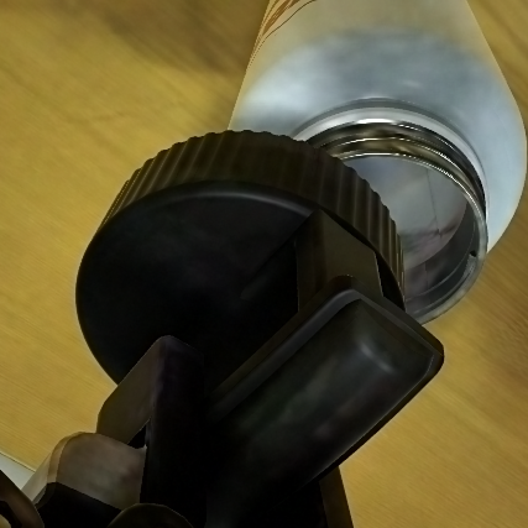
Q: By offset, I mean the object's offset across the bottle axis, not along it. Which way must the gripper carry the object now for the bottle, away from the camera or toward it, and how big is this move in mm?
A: Away from the camera, 11.9 mm.
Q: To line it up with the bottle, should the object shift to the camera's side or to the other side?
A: the other side
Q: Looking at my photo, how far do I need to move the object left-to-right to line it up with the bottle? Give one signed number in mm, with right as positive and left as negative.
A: +29.0 mm
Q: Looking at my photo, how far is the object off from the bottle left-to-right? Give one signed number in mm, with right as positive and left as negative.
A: -29.0 mm
